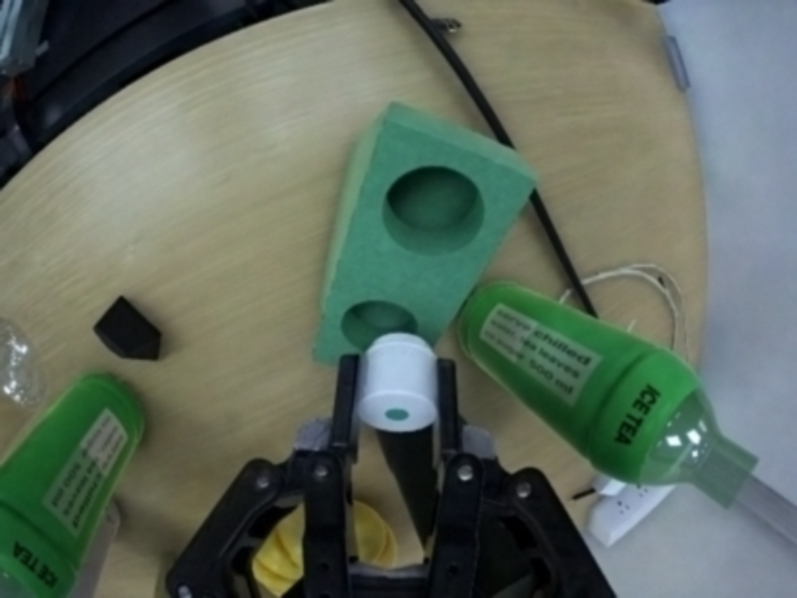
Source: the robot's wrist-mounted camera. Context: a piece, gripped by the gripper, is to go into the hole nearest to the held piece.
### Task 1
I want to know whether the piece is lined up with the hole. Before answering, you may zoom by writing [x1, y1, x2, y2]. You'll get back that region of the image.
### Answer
[280, 210, 500, 430]
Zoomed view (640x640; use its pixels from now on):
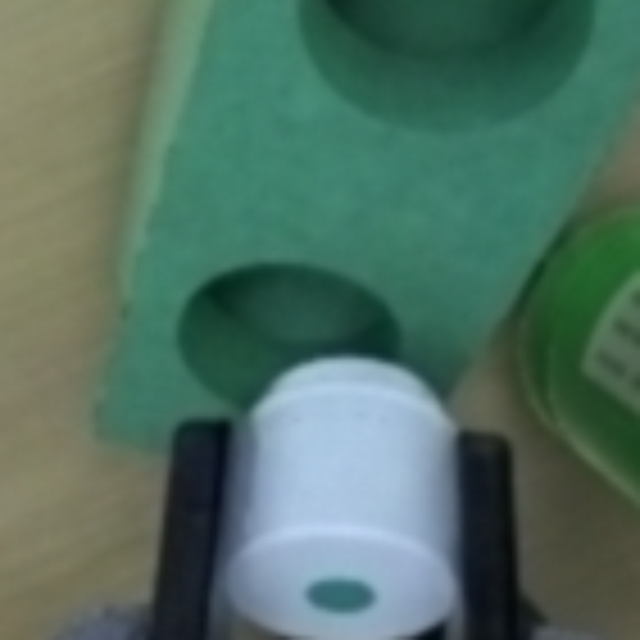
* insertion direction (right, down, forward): [0.05, -0.67, 0.74]
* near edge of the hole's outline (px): (294, 263)
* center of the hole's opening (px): (289, 347)
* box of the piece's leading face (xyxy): [261, 356, 442, 472]
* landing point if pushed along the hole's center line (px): (354, 359)
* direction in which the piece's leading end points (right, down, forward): [0.05, -0.66, 0.75]
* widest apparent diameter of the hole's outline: 228 px
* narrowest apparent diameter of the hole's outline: 155 px
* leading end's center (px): (351, 418)

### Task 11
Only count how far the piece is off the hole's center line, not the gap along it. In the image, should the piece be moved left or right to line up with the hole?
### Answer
Left

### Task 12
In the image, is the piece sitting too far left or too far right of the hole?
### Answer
Right
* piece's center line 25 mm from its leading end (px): (342, 570)

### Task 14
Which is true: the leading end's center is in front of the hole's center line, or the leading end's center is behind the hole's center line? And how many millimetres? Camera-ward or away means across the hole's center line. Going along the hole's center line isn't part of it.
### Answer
behind, 1 mm

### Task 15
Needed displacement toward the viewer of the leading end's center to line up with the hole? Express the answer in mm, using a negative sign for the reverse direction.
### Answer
1
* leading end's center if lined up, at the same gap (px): (282, 406)

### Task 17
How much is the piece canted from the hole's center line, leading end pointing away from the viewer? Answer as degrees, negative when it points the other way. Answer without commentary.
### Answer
0.3
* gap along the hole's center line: 11 mm
